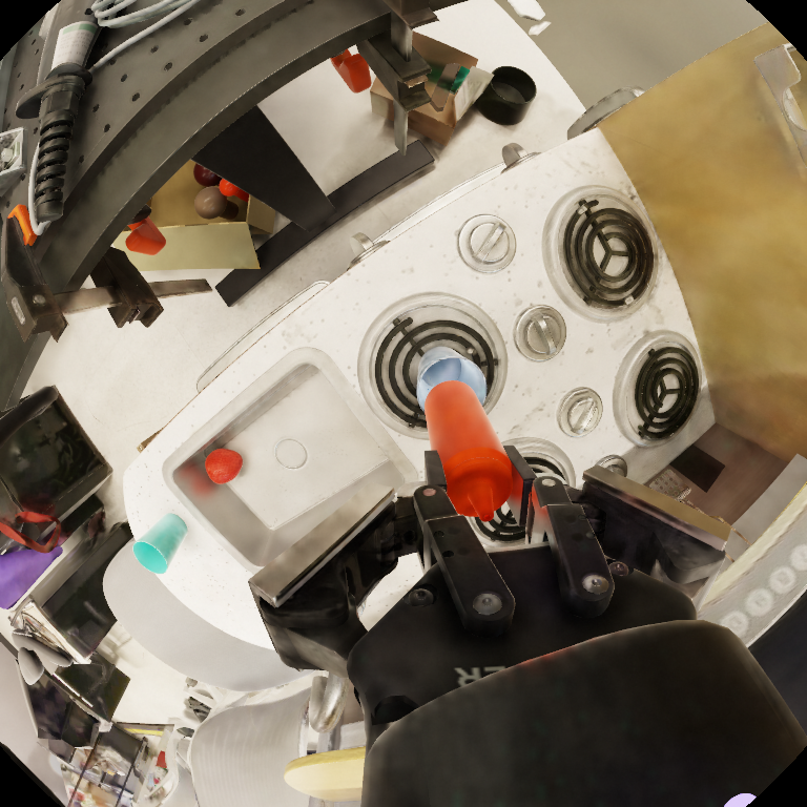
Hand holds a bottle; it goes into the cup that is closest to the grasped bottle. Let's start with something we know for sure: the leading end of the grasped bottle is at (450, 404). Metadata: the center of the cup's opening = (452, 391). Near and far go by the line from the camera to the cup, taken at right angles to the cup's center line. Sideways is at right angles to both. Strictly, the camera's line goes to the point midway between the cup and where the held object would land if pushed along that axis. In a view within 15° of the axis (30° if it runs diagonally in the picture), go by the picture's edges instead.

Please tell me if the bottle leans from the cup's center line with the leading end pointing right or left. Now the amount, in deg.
Right, 4 deg
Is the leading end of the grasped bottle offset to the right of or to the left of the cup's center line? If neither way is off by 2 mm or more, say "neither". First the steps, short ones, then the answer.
Leading end at (450, 404), cup at (452, 391)
Gap along the axis ≈ 21.5 mm
Pushed straight in, it lands at (445, 394)
Its miss has a component of 7.2 px left
Scale that way ≈ 1.48 px/mm
Offset = 7.2 / 1.48 = 4.9 mm
So: Left
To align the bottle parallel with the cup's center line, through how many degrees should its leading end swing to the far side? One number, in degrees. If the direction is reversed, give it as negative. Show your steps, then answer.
If it were straight, the bottle would be seen about 21° from end-on
It's seen about 25° from end-on
Its rear end leans 25 - 21 = 4° to the far side, so its leading end points to the near side
So: 4
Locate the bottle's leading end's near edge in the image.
(438, 382)
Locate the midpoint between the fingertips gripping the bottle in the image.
(469, 462)
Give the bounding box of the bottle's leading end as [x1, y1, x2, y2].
[424, 379, 476, 428]
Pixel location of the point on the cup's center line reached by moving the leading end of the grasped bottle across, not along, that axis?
(457, 401)
